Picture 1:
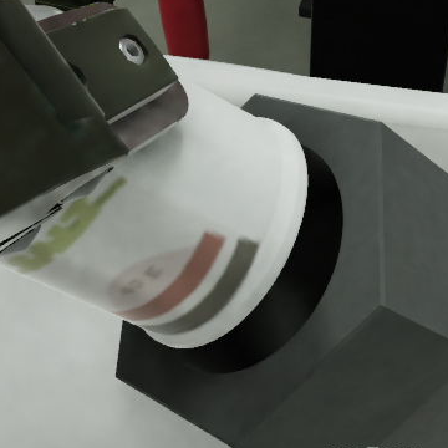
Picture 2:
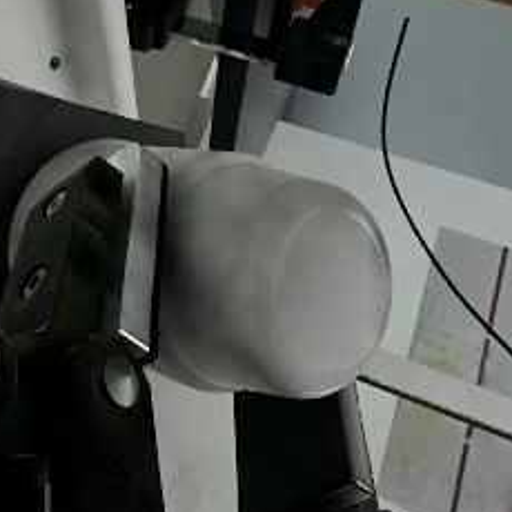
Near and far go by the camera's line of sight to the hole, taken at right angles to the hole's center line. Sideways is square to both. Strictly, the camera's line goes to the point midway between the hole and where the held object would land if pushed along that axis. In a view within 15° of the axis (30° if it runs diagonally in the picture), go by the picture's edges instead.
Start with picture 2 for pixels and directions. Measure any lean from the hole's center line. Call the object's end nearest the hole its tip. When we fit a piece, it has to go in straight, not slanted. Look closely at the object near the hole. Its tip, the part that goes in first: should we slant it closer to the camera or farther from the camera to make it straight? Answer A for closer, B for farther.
A
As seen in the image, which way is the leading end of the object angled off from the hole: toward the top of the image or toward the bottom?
bottom
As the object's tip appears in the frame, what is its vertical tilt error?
Tip tilted down
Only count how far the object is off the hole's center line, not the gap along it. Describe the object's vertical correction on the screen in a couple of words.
Move it down
